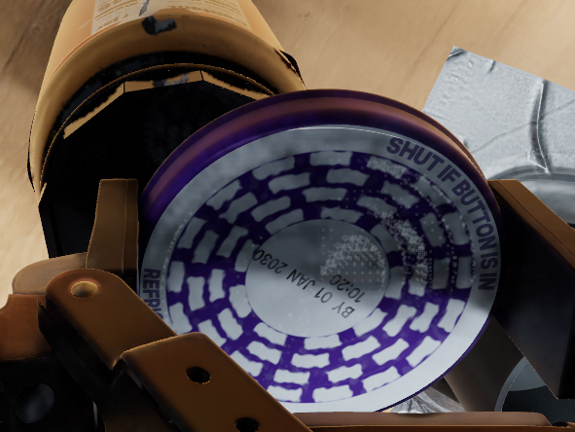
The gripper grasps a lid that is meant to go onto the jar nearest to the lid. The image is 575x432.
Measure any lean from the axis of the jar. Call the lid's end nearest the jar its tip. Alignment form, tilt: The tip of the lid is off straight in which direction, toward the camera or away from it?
The tip is off straight by 5° toward the camera.
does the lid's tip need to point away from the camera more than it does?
yes
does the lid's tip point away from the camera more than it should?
no
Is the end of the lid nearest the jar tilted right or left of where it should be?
right
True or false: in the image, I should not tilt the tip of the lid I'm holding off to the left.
False
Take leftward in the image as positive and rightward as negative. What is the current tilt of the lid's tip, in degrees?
-2°
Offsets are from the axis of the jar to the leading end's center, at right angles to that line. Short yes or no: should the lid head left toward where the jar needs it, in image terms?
Yes
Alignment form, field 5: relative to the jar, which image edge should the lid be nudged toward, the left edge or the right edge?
Left edge
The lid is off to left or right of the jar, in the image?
Right
